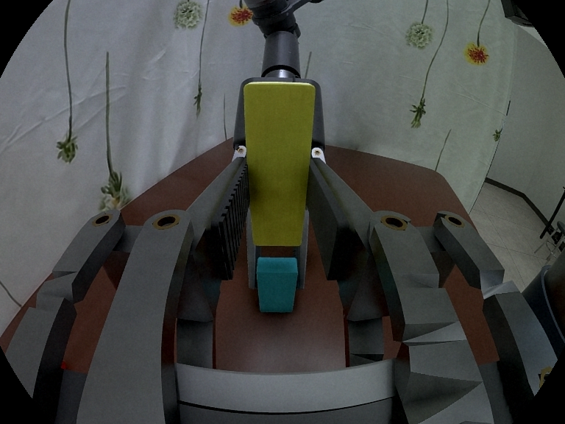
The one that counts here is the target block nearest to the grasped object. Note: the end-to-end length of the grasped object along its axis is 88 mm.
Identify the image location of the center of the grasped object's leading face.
(277, 238)
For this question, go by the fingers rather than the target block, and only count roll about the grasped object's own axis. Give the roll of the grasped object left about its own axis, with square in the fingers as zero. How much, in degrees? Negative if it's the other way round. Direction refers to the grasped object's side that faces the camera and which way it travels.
+0.8
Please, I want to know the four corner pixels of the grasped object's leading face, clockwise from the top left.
(255, 231), (299, 231), (300, 246), (253, 246)
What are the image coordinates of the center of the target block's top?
(277, 264)
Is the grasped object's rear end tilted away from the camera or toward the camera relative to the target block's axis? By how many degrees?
Toward, 1.2 deg
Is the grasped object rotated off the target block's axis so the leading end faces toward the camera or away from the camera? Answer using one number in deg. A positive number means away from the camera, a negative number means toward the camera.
+1.2
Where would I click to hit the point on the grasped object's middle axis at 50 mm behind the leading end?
(278, 163)
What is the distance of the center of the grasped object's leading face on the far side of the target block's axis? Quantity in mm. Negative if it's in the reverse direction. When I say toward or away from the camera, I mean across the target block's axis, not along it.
-0.7
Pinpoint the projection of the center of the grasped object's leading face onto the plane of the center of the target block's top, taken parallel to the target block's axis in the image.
(276, 265)
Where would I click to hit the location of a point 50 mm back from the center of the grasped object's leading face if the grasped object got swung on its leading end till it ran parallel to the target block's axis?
(279, 162)
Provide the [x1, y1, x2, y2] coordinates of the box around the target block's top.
[256, 256, 297, 272]
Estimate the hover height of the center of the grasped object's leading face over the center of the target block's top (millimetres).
25.7 mm
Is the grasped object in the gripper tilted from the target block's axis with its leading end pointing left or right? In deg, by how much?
Right, 0.4 deg
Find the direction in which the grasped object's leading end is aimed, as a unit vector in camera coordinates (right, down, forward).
[-0.02, 0.79, 0.61]
